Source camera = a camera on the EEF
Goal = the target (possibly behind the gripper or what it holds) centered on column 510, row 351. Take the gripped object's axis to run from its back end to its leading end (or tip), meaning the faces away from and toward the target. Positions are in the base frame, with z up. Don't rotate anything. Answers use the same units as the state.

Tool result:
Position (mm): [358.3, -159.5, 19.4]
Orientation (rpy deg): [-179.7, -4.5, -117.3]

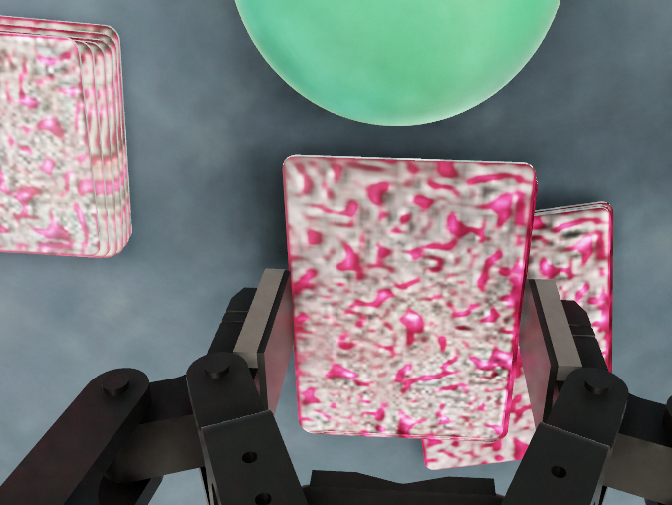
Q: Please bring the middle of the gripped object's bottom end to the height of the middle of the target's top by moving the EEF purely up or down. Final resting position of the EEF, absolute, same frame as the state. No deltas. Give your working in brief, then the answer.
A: Now at [358.3, -159.5, 19.4]
Move by [0.0, 0.0, -10.8]
x: 358.3 + 0.0 = 358.3
y: -159.5 + 0.0 = -159.5
z: 19.4 - 10.8 = 8.6
Answer: [358.3, -159.5, 8.6]
